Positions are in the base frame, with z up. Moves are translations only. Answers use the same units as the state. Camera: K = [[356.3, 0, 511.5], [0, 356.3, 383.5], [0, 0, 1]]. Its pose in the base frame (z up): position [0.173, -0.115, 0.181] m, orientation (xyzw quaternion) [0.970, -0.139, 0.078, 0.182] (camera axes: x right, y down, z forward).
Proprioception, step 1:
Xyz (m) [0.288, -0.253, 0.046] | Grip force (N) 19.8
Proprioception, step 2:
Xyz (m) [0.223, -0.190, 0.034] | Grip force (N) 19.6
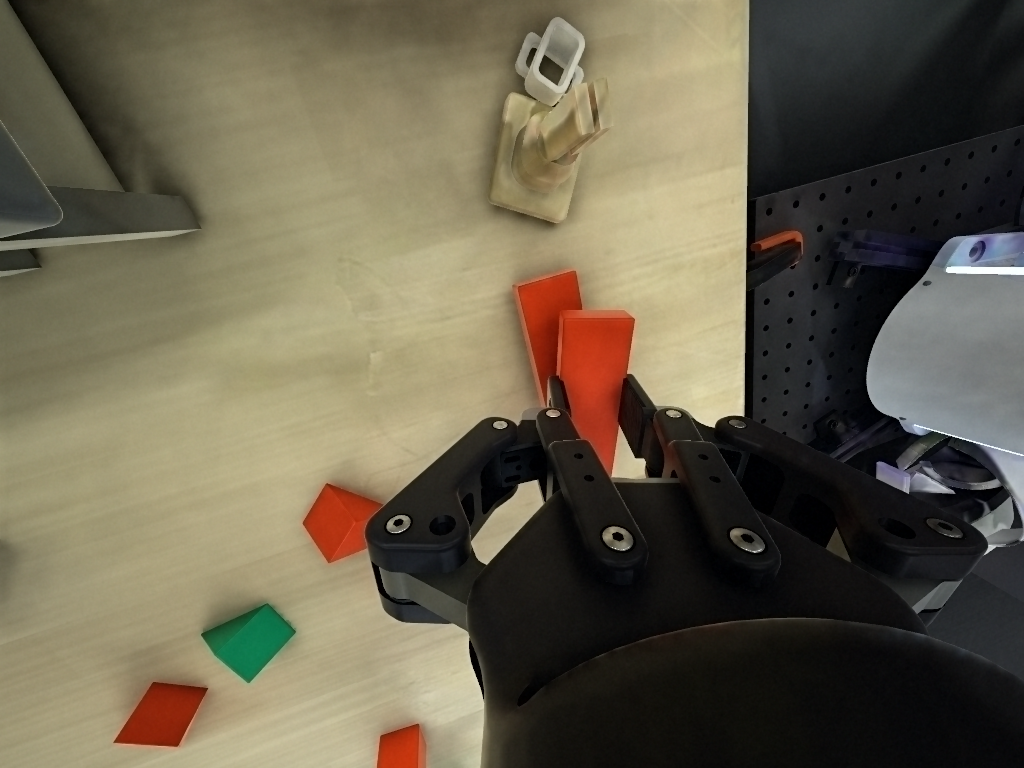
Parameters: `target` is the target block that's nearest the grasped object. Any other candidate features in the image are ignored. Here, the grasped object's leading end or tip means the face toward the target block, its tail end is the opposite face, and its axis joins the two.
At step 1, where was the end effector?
[0.288, -0.253, 0.046]
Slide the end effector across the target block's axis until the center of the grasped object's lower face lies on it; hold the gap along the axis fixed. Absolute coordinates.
[0.220, -0.175, 0.034]
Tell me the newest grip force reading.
19.6 N
